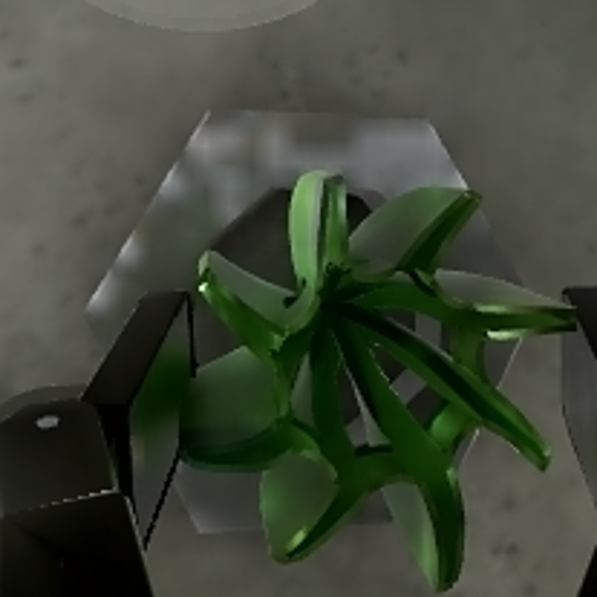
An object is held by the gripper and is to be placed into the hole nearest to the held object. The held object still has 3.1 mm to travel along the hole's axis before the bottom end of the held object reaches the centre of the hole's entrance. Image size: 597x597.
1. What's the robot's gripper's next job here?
Swing the object's back end 9.0 degrees up in the image, pivoting on its leading end. Shift the object 1.1 mm down in the image. Then guide it straight in.
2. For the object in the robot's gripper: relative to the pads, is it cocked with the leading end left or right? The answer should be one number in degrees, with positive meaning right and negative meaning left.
-14.3
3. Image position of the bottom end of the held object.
(324, 306)
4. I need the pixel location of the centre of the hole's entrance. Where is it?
(320, 310)
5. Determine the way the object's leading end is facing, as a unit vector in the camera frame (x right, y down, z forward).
[-0.16, 0.04, 0.99]
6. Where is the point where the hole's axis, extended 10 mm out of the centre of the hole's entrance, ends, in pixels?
(330, 314)
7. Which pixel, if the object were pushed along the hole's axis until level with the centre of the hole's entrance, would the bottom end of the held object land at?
(321, 305)
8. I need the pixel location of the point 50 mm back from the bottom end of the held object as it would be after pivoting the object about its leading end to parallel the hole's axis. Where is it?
(394, 325)
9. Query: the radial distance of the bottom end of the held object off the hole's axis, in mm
1.1 mm
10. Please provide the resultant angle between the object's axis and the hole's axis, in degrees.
9.0 degrees
